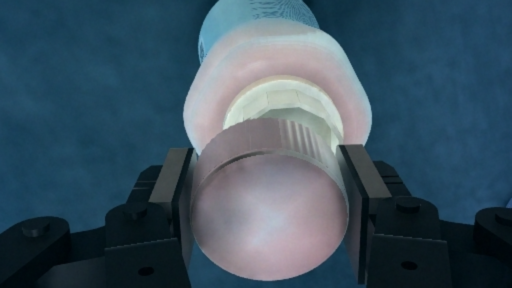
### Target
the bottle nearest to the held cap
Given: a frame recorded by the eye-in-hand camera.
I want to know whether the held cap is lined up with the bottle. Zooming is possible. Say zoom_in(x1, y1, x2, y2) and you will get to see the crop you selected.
zoom_in(130, 38, 380, 288)
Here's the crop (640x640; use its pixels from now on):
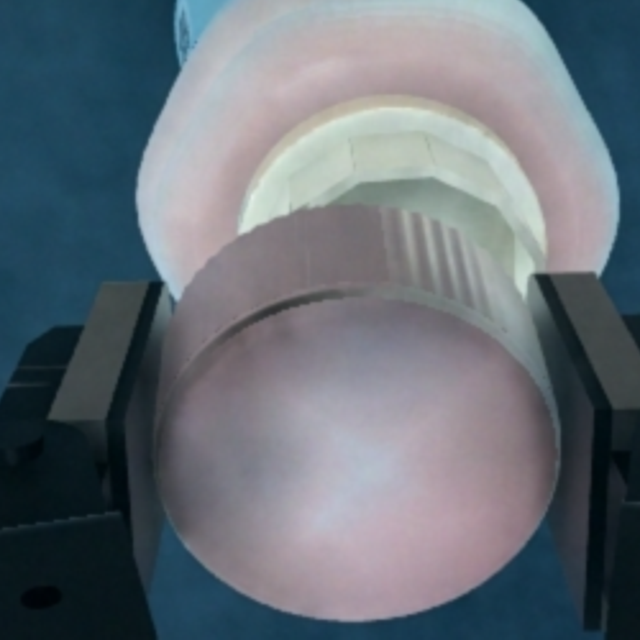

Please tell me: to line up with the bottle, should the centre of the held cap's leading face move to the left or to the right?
Right

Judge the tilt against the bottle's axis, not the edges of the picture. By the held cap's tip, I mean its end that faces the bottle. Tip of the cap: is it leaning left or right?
Right.

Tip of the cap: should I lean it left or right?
Left.

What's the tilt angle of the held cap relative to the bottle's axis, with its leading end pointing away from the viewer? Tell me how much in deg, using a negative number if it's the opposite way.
-7

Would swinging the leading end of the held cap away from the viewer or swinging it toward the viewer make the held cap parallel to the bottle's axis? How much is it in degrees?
Away, 7°

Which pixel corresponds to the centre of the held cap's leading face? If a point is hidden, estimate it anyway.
[349, 370]

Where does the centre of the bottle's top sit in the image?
[402, 305]

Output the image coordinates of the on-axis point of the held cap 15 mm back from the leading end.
[355, 454]

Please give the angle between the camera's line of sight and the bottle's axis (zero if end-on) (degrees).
23°

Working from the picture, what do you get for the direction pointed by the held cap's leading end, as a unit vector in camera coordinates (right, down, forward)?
[-0.02, -0.48, 0.88]

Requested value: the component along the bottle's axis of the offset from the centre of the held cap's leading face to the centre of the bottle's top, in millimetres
15 mm

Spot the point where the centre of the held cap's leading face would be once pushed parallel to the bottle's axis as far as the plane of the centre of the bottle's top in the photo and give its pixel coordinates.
[342, 315]
